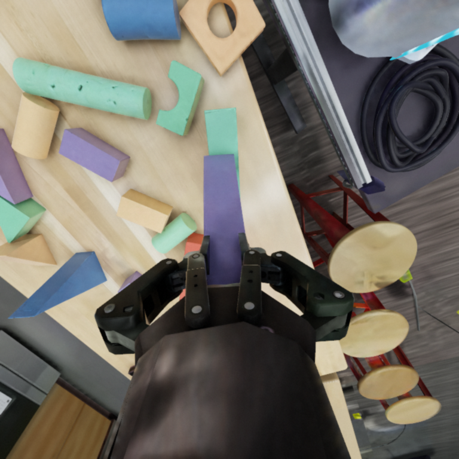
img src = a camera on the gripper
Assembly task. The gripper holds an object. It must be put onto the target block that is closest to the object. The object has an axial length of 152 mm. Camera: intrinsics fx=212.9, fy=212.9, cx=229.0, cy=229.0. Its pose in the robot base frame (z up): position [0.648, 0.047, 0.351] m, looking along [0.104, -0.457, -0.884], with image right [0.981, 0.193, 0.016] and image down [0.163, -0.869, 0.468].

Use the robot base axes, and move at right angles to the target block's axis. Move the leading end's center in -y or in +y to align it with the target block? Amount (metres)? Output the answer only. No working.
+y, 0.012 m
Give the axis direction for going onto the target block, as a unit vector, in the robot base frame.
[0.00, 0.00, -1.00]
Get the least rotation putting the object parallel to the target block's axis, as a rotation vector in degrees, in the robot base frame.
[0, 0, 0]
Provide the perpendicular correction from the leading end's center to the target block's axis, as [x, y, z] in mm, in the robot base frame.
[3.3, 12.1, 0.0]
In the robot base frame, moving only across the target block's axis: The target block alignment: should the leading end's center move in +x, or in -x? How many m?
+x, 0.003 m
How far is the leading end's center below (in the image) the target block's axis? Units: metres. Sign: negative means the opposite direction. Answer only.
0.011
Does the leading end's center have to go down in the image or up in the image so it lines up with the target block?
Up
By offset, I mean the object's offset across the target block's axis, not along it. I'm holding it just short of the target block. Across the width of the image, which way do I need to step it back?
To the right.
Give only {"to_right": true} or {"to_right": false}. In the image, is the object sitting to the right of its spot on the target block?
{"to_right": false}
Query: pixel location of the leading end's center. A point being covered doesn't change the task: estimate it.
(221, 184)
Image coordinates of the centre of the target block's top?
(225, 175)
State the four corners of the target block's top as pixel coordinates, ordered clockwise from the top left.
(203, 110), (236, 107), (242, 226), (216, 228)
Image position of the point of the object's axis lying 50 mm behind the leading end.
(220, 197)
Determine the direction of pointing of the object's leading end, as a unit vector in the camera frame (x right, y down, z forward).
[-0.02, -0.47, 0.88]
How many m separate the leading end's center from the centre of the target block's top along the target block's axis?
Hard to tell when looking along the axis: probably 0.000 to 0.016 m. A look from the side would settle it.
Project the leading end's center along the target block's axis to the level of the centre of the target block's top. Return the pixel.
(221, 183)
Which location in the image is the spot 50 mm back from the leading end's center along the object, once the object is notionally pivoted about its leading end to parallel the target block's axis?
(220, 197)
